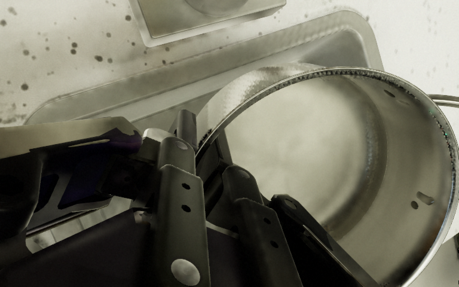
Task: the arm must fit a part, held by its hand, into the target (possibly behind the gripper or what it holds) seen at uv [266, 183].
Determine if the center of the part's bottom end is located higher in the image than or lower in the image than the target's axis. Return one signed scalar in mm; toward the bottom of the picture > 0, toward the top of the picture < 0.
-14.3
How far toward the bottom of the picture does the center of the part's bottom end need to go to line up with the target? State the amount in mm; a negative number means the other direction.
+14.3
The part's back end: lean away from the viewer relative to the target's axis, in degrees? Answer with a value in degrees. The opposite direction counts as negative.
-7
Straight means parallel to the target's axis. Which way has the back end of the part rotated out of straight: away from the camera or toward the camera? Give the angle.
Toward the camera, 7°
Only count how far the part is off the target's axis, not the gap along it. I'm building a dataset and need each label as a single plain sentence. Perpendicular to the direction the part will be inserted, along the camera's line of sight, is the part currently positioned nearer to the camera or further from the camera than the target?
It is positioned nearer to the camera.
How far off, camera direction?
10.1 mm too close to the camera.
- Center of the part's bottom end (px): x=279, y=162
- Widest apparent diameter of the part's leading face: 179 px
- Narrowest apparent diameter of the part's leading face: 155 px
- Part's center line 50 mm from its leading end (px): x=313, y=205
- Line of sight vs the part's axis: 30°
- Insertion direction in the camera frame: [-0.39, -0.02, 0.92]
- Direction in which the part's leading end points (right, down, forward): [-0.19, -0.34, 0.92]
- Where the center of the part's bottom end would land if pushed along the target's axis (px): x=257, y=159
